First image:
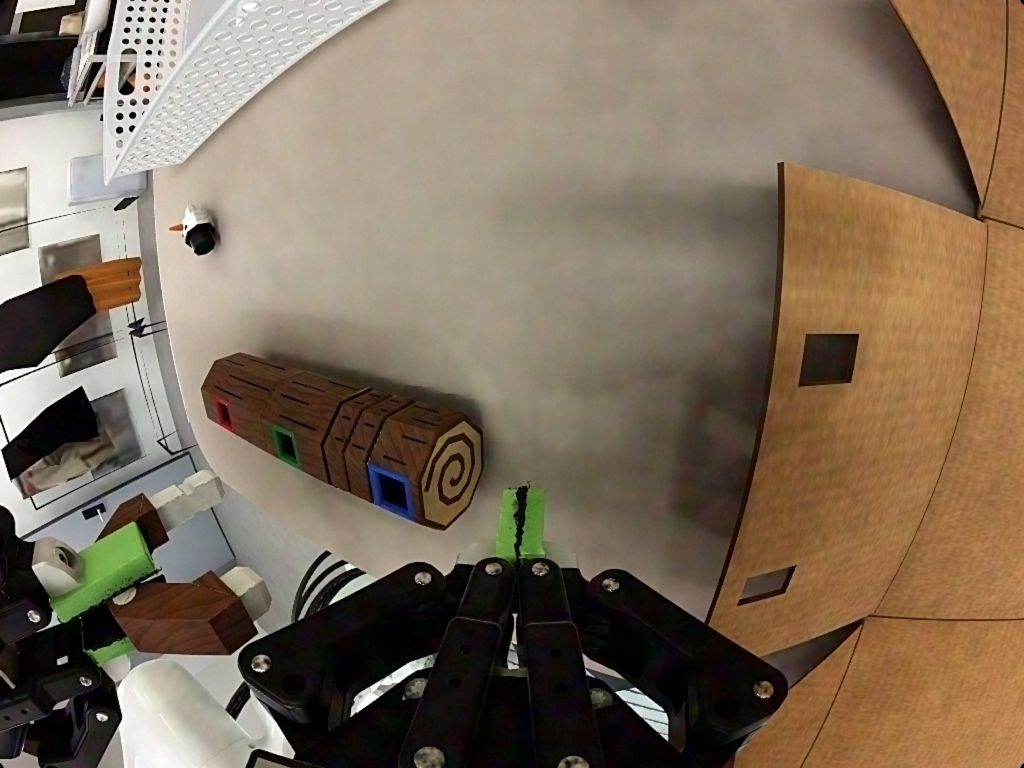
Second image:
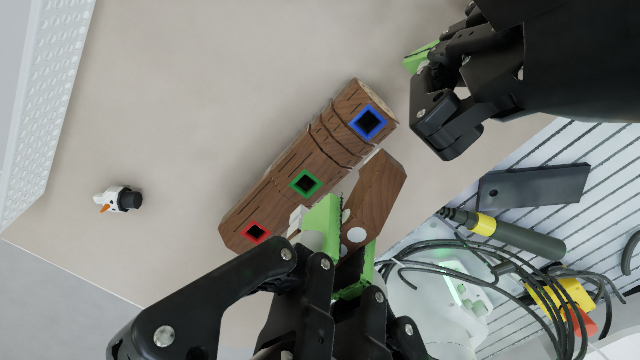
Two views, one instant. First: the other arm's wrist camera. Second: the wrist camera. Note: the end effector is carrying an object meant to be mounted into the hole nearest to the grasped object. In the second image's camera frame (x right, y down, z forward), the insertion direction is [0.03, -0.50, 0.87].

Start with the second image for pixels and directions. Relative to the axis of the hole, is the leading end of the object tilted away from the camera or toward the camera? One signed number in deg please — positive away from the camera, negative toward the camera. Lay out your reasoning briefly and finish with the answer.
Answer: Leading end at [302, 211]
20 mm back along its center line: [300, 228]
If it were straight, that would be at [300, 229]
The difference has a component of 0.1 px toward the camera
At about 1.2 px/mm, that's 0.1 / 1.2 = 0.1 mm
Its back end leans asin(0.1 / 20) = 0° that way
Answer: 0
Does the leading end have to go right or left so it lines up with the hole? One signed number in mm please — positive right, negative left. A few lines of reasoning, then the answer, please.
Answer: Leading end at [302, 211], hole at [305, 184]
Gap along the axis ≈ 41.1 mm
Pushed straight in, it lands at [306, 182]
Its miss has a component of 0.1 px right
Scale that way ≈ 1.22 px/mm
Offset = 0.1 / 1.22 = 0.1 mm
Answer: -0.1
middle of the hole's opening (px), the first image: [285, 446]
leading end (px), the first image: [218, 482]
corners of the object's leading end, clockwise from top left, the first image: [210, 468], [219, 475], [226, 495], [216, 488]
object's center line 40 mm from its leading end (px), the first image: [144, 522]
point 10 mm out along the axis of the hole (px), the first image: [269, 455]
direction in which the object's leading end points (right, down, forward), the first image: [0.46, -0.31, 0.83]
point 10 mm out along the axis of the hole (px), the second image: [305, 190]
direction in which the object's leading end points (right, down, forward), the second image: [0.02, -0.49, 0.87]
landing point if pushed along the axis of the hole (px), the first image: [287, 445]
